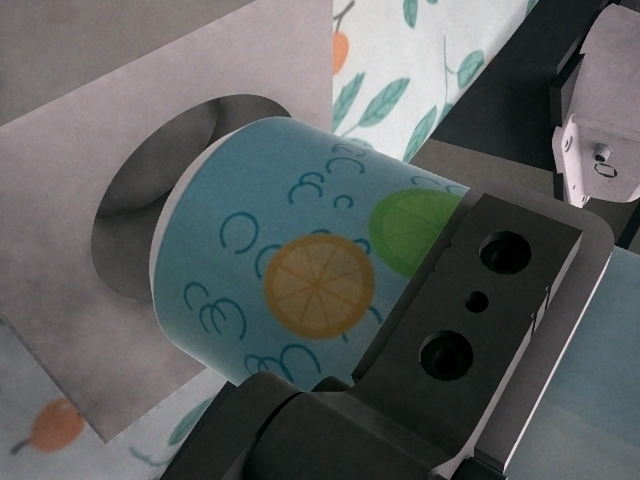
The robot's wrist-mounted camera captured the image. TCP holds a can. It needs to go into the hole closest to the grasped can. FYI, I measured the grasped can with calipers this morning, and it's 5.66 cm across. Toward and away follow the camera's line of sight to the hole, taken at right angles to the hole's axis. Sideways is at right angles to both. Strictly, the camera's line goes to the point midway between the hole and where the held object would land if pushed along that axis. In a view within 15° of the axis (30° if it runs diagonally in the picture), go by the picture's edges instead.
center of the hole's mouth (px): (206, 205)
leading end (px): (227, 226)
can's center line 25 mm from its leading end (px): (315, 272)
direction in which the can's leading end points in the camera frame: [-0.81, -0.40, 0.43]
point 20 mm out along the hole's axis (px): (258, 255)
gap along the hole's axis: 10.6 mm
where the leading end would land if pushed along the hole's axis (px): (200, 200)
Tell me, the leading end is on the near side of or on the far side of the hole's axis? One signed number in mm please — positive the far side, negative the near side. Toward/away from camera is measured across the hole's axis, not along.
-2.9
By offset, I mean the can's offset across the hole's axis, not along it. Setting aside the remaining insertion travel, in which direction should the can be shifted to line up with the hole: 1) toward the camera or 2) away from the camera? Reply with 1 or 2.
2
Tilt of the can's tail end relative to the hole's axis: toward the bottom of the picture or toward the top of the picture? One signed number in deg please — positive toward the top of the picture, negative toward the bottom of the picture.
14
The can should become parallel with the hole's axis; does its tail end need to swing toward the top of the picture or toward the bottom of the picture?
down
